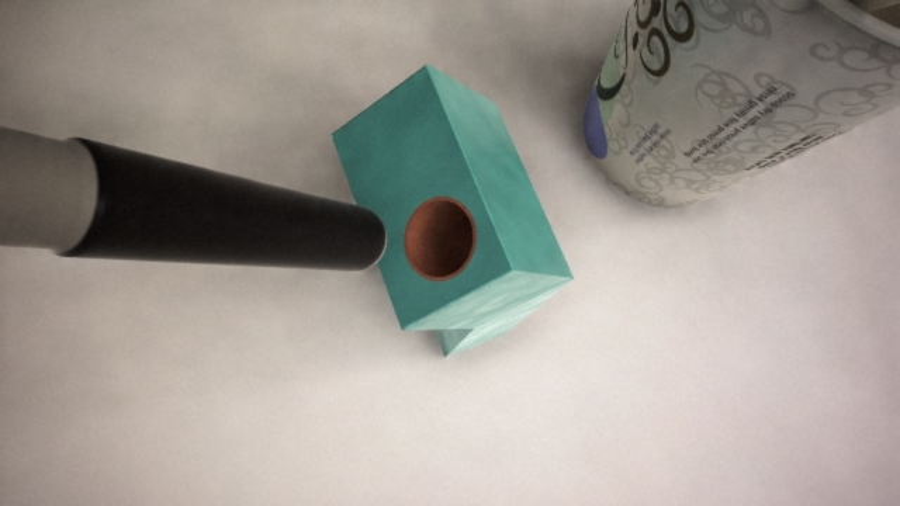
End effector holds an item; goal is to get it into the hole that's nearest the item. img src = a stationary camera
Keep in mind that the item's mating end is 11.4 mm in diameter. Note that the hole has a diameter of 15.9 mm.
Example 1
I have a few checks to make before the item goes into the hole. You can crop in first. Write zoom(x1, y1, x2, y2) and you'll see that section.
zoom(170, 20, 590, 440)
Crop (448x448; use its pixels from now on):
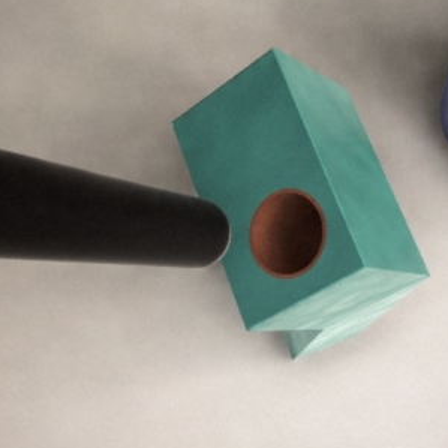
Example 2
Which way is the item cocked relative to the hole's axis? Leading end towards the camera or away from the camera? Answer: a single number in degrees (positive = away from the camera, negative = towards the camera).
+1
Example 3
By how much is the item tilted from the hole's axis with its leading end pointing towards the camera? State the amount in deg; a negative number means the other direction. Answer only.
-1
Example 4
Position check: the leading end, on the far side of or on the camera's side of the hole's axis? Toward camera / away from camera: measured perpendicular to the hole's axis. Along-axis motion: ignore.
Camera's side
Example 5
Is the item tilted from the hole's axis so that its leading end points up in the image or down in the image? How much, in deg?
0 deg
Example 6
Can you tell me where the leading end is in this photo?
(209, 235)
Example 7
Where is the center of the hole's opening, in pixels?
(286, 233)
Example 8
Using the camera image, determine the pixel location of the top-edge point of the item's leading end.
(214, 204)
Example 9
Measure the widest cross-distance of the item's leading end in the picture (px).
63
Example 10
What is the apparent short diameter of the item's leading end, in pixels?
50
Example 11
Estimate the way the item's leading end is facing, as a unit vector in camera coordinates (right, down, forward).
[0.50, 0.07, 0.86]
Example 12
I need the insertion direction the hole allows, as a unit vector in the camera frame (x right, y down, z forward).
[0.51, 0.08, 0.86]
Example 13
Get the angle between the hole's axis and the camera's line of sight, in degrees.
32
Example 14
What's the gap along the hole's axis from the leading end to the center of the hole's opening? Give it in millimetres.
28.3 mm
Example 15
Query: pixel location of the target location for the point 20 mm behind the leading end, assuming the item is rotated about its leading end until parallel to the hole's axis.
(119, 221)
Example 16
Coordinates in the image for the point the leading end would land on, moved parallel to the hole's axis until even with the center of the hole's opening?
(300, 249)
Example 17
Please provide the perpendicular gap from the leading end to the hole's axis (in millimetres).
4.5
